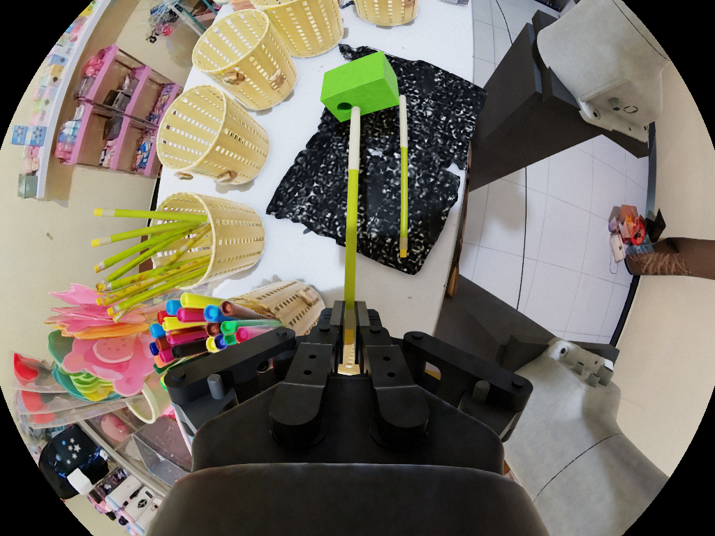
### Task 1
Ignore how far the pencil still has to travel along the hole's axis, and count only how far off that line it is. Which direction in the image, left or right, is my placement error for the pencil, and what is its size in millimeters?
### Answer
Right, 9.0 mm
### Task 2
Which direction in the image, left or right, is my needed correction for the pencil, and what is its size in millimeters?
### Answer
Left, 9.0 mm
